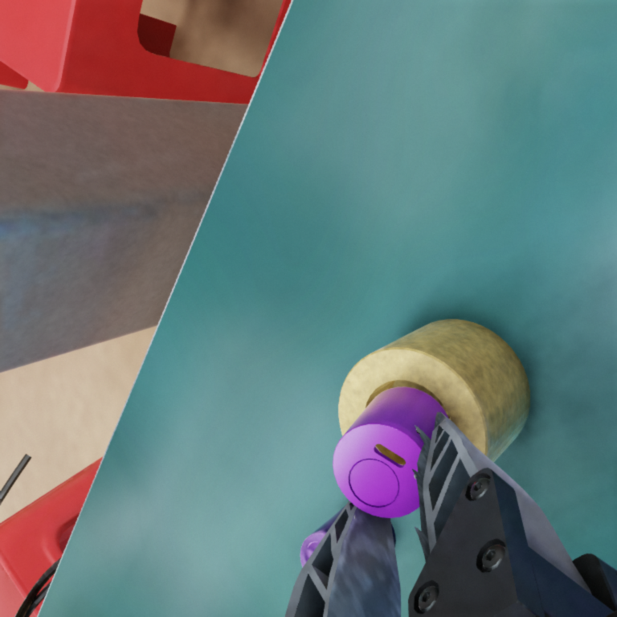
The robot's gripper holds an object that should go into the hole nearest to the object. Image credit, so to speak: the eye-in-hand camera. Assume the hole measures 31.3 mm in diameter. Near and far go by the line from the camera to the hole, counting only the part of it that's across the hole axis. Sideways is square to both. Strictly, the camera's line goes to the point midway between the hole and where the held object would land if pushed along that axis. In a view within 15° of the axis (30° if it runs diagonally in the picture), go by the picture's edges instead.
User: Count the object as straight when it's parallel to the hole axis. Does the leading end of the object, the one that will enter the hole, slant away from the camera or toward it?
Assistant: away

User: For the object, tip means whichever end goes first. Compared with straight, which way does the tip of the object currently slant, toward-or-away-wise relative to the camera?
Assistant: Away from the camera

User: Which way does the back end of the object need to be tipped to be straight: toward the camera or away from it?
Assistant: The back end needs to be tipped away from the camera.

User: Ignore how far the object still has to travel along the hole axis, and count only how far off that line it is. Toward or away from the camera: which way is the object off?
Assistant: Toward the camera

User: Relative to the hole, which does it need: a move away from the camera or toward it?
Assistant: away

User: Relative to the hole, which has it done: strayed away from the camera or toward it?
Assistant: toward

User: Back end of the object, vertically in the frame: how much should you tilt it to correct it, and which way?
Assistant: 9°, up
